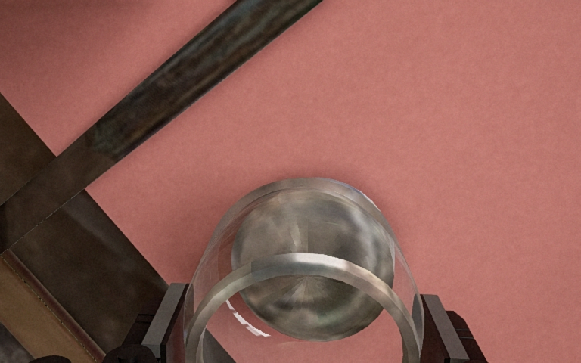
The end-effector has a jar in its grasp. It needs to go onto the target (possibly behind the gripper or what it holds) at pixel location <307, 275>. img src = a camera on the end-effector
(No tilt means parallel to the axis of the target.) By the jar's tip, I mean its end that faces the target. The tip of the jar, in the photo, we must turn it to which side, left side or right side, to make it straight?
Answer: right
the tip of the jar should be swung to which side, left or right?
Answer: right
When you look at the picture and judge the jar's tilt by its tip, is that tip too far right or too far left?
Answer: The tip is too far left.
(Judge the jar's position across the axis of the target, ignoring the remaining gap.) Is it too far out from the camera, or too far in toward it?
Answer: Too far in toward the camera, 7 mm.
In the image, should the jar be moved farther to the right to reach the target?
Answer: Yes
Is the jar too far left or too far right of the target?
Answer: left
